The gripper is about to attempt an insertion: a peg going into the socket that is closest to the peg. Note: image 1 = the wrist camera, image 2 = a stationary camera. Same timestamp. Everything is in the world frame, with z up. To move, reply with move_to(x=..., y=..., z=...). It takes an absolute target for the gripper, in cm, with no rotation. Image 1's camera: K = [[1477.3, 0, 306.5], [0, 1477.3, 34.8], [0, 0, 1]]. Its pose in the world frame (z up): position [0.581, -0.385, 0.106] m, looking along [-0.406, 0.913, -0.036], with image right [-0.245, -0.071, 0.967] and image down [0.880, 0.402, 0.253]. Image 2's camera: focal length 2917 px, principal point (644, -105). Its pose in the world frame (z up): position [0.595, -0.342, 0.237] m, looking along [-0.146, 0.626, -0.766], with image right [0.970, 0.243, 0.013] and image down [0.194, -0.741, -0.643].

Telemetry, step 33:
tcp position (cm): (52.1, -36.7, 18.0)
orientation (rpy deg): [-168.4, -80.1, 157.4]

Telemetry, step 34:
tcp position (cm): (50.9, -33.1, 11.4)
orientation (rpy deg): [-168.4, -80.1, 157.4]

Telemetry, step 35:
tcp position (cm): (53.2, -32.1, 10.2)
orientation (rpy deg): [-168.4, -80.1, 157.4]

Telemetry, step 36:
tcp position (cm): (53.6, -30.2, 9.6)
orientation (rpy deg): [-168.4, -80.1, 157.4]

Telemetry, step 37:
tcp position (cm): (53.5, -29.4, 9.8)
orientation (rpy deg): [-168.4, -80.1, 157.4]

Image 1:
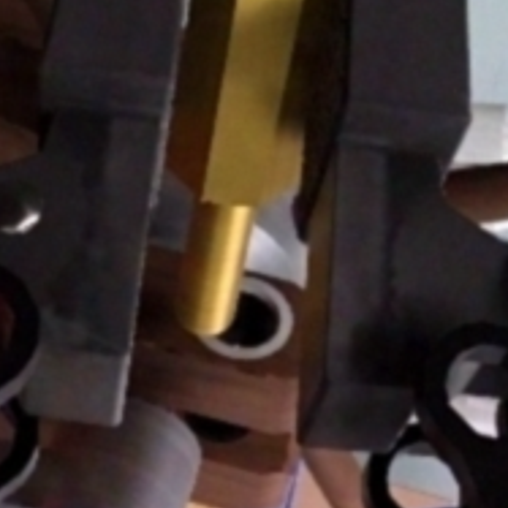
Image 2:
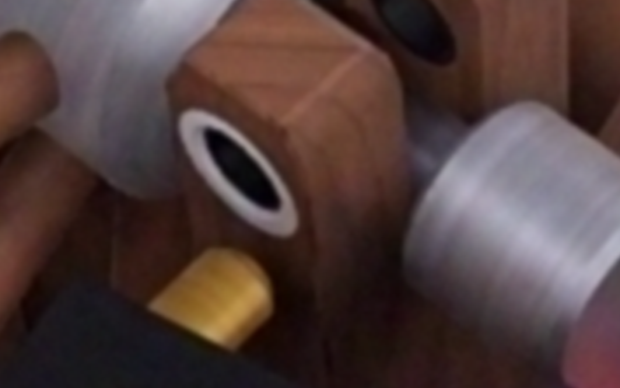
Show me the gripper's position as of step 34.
(50.9, -33.1, 11.4)

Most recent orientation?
[-168.4, -80.1, 157.4]

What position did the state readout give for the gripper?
(53.5, -29.4, 9.8)

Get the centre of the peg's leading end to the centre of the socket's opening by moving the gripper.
move_to(x=53.3, y=-29.0, z=10.1)
